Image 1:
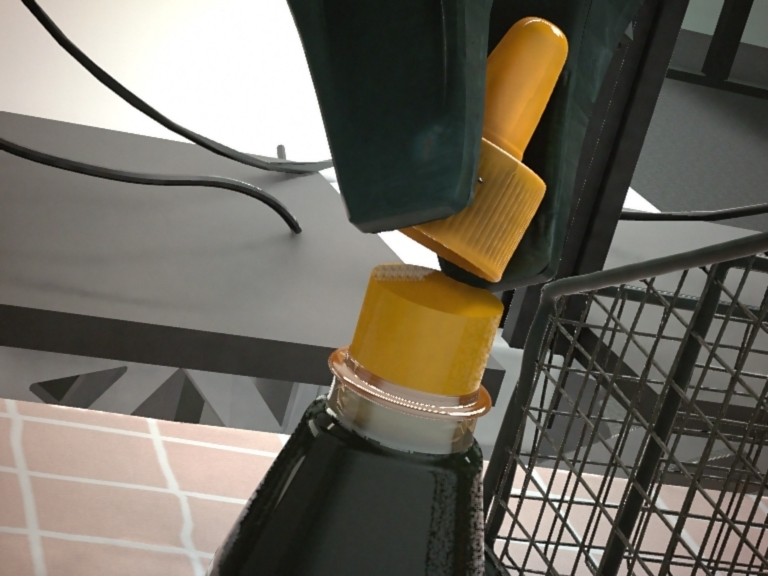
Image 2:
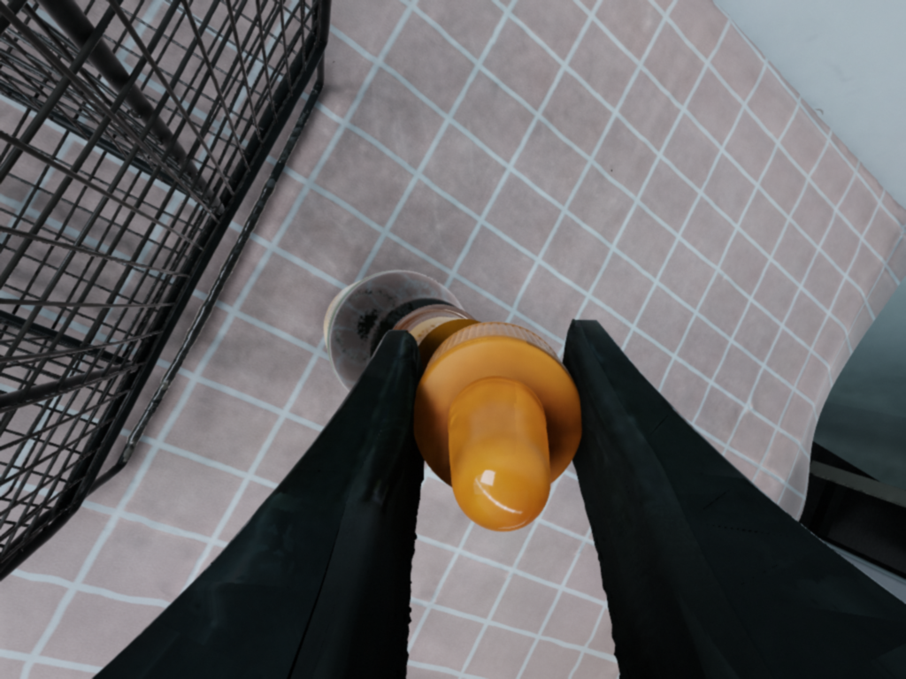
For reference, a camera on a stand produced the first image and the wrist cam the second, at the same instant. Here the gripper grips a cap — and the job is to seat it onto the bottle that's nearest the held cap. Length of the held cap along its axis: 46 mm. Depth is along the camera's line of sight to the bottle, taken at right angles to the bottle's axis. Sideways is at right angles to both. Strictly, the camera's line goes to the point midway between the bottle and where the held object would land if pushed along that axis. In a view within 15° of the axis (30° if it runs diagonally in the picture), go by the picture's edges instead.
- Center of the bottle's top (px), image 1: (437, 289)
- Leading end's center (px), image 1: (422, 239)
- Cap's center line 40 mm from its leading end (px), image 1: (533, 52)
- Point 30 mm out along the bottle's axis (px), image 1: (483, 136)
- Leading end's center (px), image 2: (494, 393)
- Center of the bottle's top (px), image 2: (462, 372)
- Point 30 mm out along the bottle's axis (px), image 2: (525, 403)
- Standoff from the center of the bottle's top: 8.6 mm
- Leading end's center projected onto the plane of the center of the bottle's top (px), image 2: (478, 385)
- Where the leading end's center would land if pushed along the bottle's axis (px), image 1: (410, 282)
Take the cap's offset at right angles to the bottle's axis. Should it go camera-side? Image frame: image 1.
No.
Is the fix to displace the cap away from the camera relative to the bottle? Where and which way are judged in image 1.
Yes
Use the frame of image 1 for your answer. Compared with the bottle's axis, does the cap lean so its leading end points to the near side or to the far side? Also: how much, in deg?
Near side, 20°
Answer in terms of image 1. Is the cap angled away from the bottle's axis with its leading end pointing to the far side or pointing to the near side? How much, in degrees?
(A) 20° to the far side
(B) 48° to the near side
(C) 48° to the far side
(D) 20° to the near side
D
